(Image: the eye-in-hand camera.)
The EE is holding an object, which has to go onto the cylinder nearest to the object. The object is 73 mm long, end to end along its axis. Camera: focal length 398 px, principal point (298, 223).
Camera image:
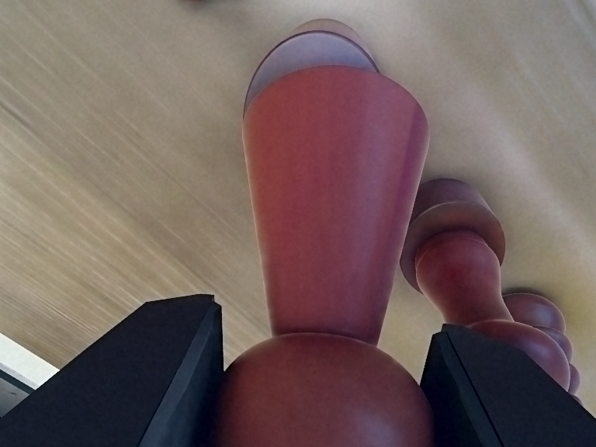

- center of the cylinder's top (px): (315, 131)
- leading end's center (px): (333, 144)
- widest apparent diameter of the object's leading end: 187 px
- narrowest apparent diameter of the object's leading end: 135 px
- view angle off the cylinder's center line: 18 degrees
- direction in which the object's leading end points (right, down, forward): [0.10, -0.83, 0.55]
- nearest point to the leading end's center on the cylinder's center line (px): (313, 145)
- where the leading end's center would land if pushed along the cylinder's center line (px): (333, 130)
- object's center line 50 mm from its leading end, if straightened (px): (328, 307)

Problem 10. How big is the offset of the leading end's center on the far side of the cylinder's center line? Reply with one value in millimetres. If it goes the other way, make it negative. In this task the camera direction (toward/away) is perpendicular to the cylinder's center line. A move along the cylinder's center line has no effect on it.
-0.4

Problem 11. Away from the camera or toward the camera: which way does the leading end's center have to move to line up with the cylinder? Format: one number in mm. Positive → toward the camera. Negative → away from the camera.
-0.4

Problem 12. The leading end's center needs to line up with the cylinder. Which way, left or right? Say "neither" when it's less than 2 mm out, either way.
left

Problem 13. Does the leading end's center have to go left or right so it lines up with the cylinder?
left

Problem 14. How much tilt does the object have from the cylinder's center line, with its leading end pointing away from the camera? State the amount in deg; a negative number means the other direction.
-26

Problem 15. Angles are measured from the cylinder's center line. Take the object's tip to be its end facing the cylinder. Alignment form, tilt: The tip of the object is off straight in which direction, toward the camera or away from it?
The tip is off straight by 26° toward the camera.
